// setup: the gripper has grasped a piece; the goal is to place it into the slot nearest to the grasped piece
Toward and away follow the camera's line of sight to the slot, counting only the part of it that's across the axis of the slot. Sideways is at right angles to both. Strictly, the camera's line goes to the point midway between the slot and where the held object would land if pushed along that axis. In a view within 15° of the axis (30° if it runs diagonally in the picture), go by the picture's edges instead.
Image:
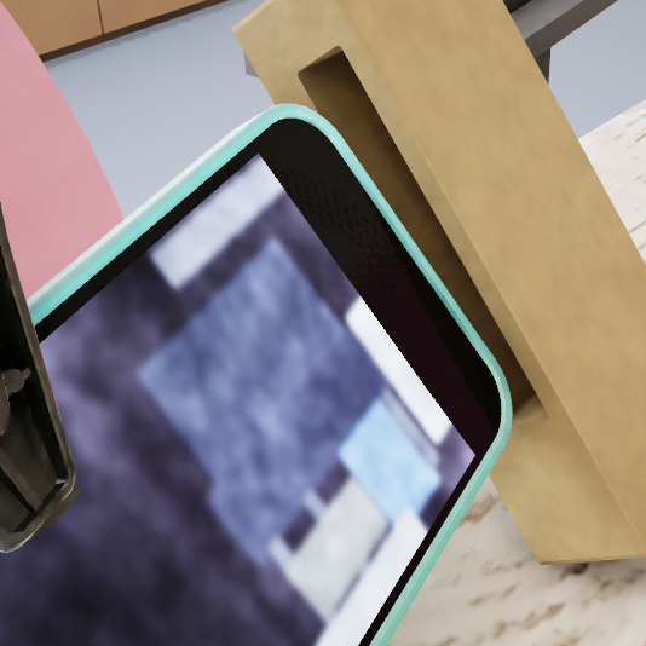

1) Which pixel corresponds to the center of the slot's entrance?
[422, 245]

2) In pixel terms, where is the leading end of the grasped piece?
[403, 257]

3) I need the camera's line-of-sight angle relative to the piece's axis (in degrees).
44°

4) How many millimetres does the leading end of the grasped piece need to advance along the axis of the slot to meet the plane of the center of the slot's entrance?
5.6 mm

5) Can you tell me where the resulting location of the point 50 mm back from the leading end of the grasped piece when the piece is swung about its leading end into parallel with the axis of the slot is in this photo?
[219, 389]

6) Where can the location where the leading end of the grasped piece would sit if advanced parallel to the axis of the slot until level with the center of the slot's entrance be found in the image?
[421, 245]

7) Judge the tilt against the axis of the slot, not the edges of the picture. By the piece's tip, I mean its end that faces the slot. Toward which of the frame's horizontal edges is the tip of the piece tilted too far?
Toward the top edge

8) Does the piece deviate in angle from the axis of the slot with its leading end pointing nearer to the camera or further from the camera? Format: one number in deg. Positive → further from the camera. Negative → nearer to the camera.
5

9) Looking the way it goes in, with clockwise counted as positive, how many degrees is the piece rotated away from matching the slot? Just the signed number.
+2

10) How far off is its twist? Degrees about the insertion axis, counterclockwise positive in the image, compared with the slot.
-2

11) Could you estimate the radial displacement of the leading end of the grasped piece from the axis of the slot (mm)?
0.3 mm
